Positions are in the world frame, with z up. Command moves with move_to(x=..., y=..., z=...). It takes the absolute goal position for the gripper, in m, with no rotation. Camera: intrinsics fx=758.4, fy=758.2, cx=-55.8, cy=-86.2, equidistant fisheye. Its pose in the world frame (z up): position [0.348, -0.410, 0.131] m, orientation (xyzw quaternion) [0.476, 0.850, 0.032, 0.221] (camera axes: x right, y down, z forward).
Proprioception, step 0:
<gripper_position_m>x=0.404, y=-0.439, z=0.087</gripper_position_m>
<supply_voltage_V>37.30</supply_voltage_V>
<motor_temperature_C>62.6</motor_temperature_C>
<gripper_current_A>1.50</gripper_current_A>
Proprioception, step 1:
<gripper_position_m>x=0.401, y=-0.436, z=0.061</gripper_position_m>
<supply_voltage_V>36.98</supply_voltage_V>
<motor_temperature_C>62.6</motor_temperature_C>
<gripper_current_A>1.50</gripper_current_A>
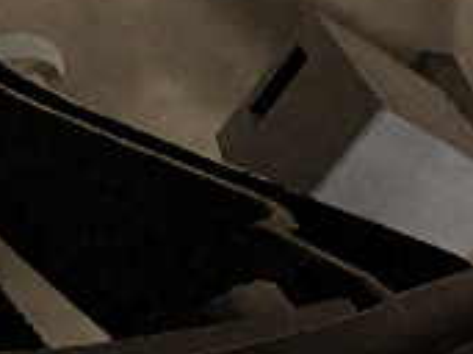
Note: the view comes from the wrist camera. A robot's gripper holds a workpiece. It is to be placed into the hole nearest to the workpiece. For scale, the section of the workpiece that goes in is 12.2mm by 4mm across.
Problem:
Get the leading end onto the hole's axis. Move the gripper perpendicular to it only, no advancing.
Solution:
move_to(x=0.390, y=-0.438, z=0.051)
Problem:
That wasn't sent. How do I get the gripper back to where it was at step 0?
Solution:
move_to(x=0.404, y=-0.439, z=0.087)
